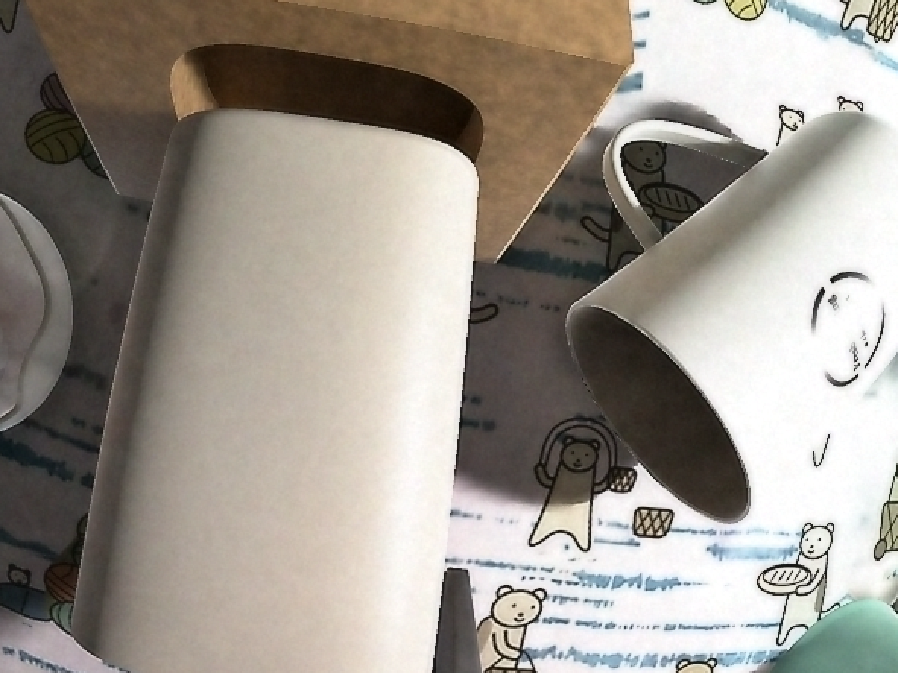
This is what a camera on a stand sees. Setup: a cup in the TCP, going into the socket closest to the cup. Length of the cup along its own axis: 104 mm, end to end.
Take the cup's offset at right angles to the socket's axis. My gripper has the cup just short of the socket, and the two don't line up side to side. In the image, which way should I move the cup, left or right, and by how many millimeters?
Left, 1.7 mm
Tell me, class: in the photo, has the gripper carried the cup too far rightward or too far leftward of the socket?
It has carried it too far rightward.
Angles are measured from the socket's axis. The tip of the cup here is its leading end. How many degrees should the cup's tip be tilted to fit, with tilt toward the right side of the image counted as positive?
3°
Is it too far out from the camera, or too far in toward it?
Too far out from the camera, 3.5 mm.
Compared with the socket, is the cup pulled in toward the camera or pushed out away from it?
Pushed out
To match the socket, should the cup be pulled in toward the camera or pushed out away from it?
Pulled in
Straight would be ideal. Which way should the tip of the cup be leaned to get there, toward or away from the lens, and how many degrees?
Away from the lens, 7°
